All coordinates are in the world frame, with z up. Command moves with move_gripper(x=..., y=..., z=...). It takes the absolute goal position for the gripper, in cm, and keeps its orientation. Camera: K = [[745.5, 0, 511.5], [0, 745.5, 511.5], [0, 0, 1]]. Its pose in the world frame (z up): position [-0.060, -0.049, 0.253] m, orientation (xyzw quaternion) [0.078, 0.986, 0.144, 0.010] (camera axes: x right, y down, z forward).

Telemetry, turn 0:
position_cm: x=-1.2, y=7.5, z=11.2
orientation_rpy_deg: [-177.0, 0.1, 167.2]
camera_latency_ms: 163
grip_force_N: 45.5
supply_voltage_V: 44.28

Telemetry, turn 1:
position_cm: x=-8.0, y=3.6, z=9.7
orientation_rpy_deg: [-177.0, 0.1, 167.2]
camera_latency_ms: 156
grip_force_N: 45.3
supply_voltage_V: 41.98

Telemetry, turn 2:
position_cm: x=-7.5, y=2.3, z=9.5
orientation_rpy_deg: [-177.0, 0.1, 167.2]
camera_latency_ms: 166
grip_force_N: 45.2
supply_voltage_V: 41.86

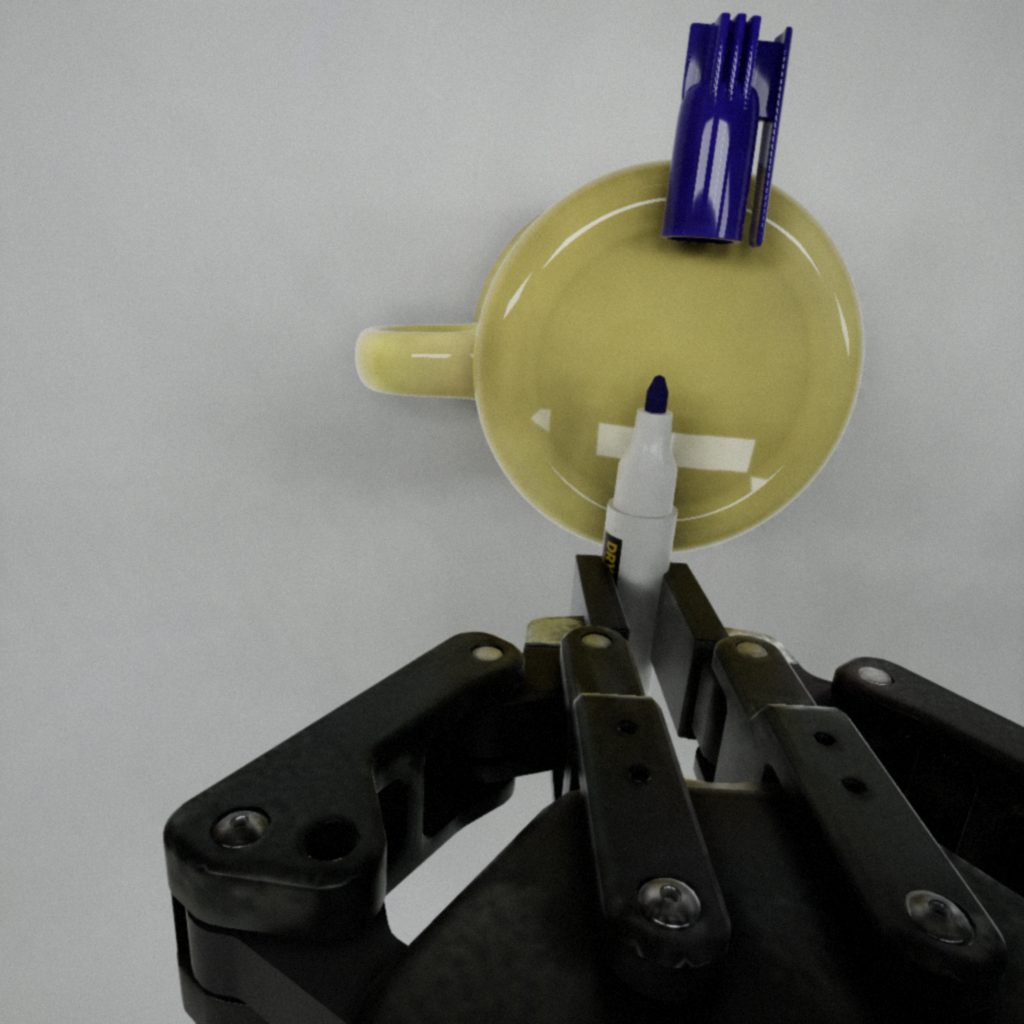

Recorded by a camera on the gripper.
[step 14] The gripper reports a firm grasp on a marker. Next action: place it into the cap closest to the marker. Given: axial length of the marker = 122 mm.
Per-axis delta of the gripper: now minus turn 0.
x=-6.3, y=-5.2, z=-1.7

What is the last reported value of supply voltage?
41.86 V

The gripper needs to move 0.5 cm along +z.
move_gripper(x=-7.5, y=2.3, z=10.0)
